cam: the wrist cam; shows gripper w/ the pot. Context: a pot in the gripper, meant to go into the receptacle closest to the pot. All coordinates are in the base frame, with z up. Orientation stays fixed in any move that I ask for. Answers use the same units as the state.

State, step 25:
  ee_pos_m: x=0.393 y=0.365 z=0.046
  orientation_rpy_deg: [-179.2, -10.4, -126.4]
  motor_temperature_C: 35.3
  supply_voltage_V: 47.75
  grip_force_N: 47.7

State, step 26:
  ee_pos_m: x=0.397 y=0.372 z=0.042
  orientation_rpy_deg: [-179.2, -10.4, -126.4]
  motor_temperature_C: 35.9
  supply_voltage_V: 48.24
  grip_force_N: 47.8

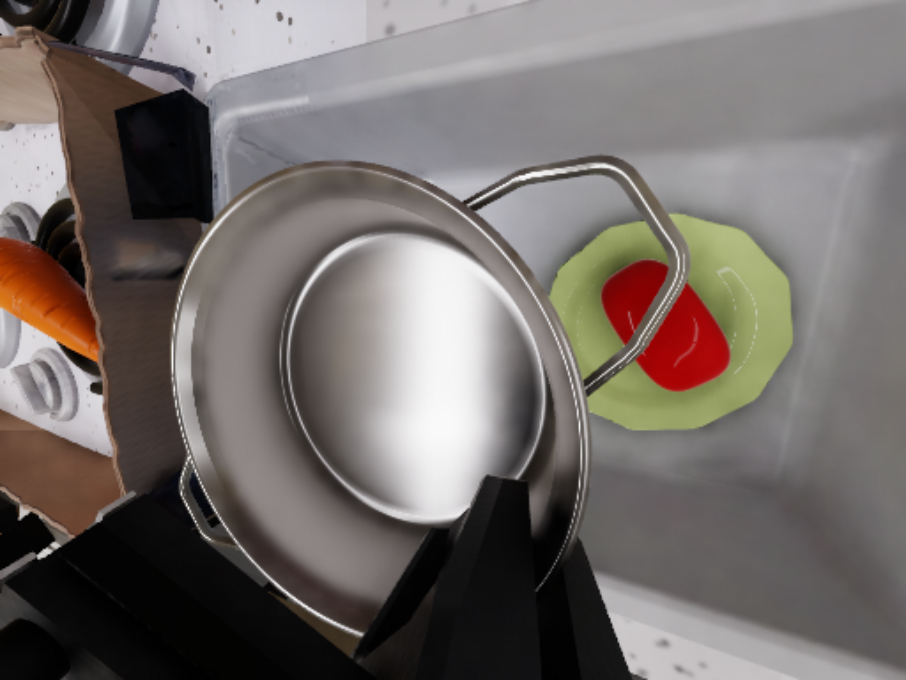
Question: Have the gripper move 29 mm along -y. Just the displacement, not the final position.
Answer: x=0.000 y=-0.029 z=0.000
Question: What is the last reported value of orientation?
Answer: [-179.2, -10.4, -126.4]
